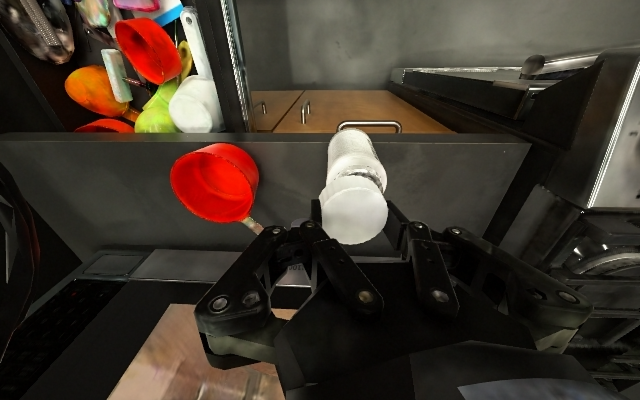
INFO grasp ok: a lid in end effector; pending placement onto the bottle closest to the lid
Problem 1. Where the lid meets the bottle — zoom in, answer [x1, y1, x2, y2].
[280, 140, 400, 260]
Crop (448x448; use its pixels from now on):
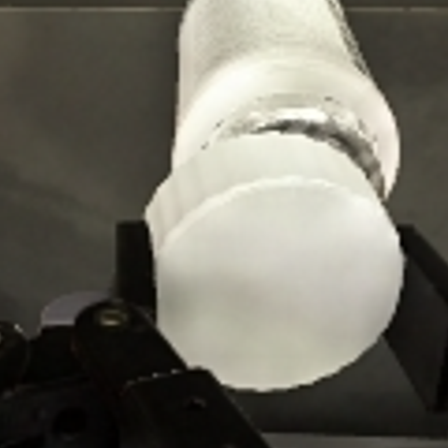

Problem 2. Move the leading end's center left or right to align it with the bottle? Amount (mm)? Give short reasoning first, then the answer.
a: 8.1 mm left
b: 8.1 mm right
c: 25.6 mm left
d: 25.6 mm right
Leading end at (259, 241), bottle at (291, 196)
Gap along the axis ≈ 11.8 mm
Pushed straight on, it lands at (256, 211)
Its miss has a component of 37.0 px left
Scale that way ≈ 4.56 px/mm
Offset = 37.0 / 4.56 = 8.1 mm
=> b

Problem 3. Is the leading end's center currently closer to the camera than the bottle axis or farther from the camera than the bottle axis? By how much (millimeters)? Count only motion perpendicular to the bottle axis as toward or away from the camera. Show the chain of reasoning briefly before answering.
Leading end at (259, 241), bottle at (291, 196)
Gap along the axis ≈ 11.8 mm
Pushed straight on, it lands at (256, 211)
Its miss has a component of 9.7 px farther from the camera
Scale that way ≈ 3.79 px/mm
Offset = 9.7 / 3.79 = 2.6 mm
=> farther, 2.6 mm

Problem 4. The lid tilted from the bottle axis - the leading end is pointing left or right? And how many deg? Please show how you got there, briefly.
Leading end at (259, 241)
10 mm back along its center line: (268, 268)
If it were straight, that would be at (262, 270)
The difference has a component of 5.5 px right
At about 5.01 px/mm, that's 5.5 / 5.01 = 1.1 mm
Its rear end leans asin(1.1 / 10) = 6° that way, so its leading end points left
=> left, 6 deg

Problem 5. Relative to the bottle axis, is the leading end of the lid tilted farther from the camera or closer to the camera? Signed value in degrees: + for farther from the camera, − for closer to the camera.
1
